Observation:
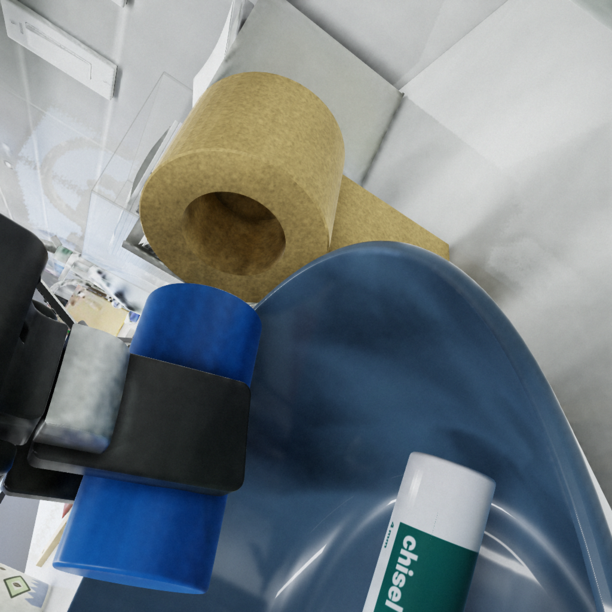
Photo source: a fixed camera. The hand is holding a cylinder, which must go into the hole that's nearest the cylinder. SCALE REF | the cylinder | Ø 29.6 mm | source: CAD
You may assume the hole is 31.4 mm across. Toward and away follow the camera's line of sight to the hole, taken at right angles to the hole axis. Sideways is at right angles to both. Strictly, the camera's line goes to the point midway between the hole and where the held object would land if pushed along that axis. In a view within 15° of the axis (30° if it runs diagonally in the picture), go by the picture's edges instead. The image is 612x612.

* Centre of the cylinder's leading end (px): (205, 316)
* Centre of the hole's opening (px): (233, 236)
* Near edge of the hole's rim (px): (248, 196)
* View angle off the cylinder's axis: 60°
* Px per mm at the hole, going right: 3.4
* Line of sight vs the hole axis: 42°
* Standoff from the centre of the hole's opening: 32 mm
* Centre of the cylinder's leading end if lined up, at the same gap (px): (203, 315)
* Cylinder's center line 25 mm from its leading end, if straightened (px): (173, 398)
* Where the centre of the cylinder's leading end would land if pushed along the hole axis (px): (234, 237)
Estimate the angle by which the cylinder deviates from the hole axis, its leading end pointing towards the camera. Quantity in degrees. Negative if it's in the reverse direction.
9
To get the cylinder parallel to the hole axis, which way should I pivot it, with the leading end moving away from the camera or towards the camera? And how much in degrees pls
9° away
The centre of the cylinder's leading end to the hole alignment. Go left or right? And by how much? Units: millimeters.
0 mm
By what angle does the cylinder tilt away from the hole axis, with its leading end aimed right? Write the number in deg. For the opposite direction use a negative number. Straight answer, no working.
-4
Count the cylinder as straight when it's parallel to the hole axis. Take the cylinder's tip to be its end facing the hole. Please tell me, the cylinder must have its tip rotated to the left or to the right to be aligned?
To the right.
